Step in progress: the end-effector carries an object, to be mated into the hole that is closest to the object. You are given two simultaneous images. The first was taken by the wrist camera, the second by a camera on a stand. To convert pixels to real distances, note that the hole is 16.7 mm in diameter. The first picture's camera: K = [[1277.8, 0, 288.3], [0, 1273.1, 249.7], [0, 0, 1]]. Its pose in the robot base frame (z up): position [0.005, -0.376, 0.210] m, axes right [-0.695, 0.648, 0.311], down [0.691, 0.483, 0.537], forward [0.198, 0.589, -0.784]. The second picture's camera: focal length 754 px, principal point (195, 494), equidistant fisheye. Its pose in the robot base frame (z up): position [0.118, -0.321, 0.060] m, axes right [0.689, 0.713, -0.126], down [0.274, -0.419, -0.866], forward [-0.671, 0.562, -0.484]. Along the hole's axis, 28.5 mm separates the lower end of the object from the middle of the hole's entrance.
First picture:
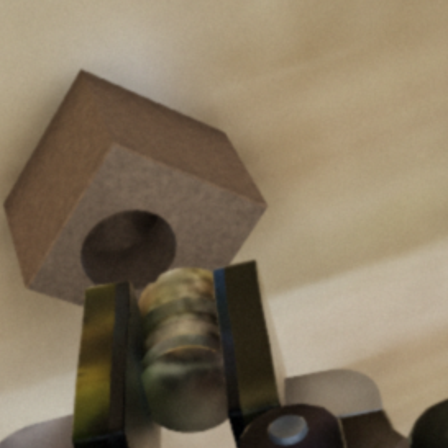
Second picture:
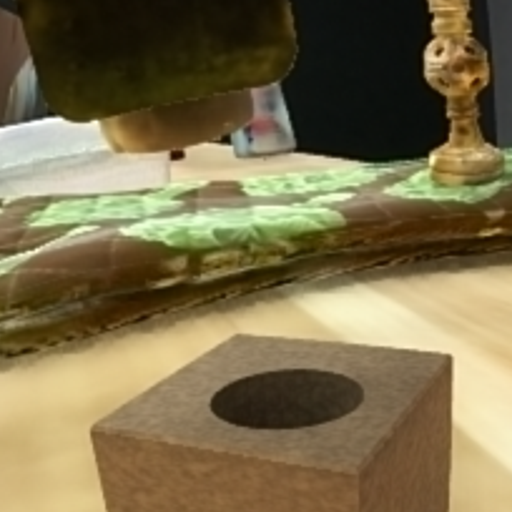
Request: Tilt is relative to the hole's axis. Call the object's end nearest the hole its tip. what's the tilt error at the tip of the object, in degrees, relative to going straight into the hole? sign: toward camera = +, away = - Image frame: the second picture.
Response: -12.8°
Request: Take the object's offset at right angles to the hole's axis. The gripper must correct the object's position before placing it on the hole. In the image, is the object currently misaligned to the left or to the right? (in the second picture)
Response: To the left
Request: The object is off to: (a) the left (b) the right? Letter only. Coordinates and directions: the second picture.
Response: a
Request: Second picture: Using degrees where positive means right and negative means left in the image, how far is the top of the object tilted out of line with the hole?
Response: -4.2°
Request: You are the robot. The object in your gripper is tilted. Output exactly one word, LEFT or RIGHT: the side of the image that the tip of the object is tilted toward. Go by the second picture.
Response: RIGHT
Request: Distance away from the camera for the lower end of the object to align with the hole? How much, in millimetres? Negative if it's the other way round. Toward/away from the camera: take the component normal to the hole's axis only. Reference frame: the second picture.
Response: -3
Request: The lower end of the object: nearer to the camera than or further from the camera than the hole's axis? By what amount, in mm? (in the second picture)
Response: further, 3 mm
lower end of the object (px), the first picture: (188, 306)
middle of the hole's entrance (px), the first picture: (129, 251)
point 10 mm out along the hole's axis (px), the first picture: (142, 283)
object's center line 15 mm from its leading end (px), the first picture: (191, 362)
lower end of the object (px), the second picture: (181, 136)
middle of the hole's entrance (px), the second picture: (286, 396)
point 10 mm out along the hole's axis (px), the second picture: (279, 307)
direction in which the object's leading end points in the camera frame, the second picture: [0.20, 0.73, 0.66]
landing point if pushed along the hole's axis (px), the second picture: (215, 393)
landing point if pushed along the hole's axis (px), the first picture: (146, 211)
